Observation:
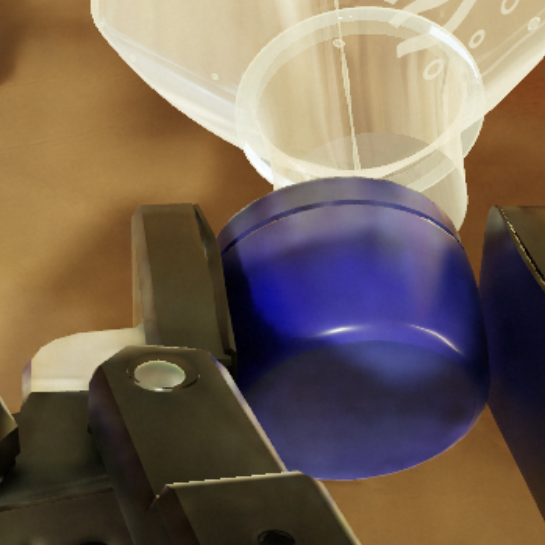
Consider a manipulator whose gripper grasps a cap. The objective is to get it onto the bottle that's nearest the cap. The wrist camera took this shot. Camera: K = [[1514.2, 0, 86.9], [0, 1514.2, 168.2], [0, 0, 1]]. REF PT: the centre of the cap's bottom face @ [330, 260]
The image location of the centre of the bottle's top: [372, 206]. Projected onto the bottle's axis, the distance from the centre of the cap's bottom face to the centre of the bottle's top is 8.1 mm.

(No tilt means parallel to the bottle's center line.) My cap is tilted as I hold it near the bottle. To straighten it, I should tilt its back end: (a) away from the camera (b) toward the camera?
b
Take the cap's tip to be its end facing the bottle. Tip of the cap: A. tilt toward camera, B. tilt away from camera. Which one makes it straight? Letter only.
B
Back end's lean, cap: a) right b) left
a
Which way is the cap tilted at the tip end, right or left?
Left
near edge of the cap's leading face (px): [319, 173]
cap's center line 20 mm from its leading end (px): [354, 400]
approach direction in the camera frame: [0.05, -0.64, 0.77]
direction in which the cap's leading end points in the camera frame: [-0.01, -0.71, 0.70]
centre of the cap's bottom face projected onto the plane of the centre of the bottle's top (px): [326, 214]
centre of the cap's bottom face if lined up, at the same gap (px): [378, 252]
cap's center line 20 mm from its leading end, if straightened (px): [343, 388]
